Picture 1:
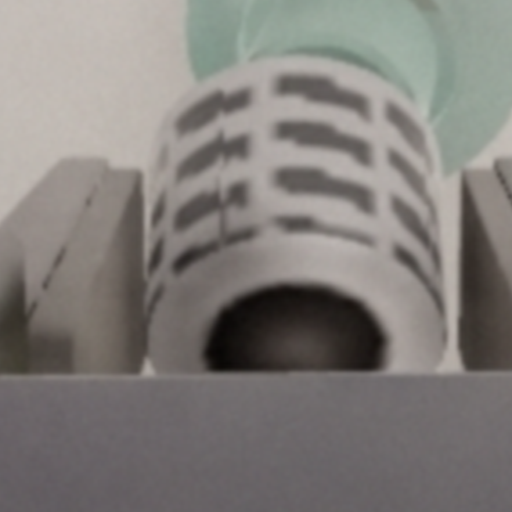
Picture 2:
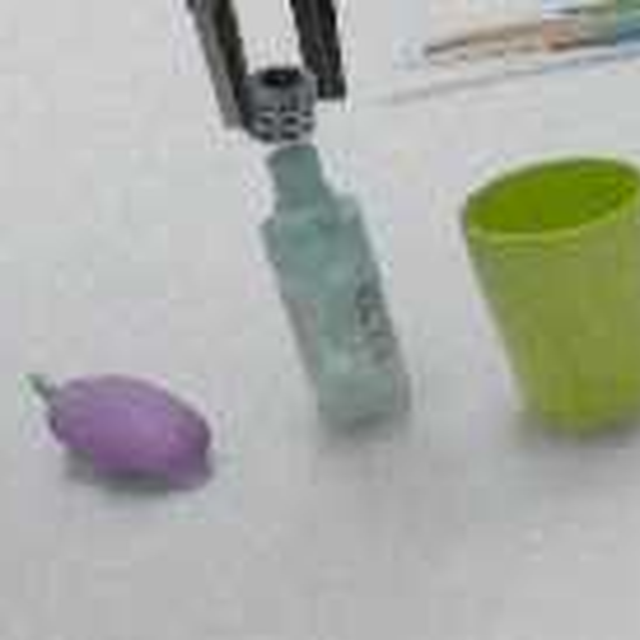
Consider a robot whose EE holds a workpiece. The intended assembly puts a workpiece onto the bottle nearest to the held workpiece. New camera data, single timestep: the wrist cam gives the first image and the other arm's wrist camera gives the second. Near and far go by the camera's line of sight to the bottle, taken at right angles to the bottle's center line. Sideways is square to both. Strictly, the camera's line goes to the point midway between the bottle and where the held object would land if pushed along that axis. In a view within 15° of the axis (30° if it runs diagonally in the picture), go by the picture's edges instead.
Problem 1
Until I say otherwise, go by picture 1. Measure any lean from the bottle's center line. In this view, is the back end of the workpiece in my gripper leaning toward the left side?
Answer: No
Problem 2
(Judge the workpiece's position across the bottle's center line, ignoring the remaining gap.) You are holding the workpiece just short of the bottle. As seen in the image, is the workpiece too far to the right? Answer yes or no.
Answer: No
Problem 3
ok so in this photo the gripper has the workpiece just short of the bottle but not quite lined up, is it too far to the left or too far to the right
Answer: too far to the left
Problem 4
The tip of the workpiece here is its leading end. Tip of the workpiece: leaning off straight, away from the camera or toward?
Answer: Toward
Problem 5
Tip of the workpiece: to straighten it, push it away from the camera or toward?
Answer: Away
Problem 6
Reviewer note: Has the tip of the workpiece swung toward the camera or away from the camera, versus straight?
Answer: The tip has swung 13° toward the camera.
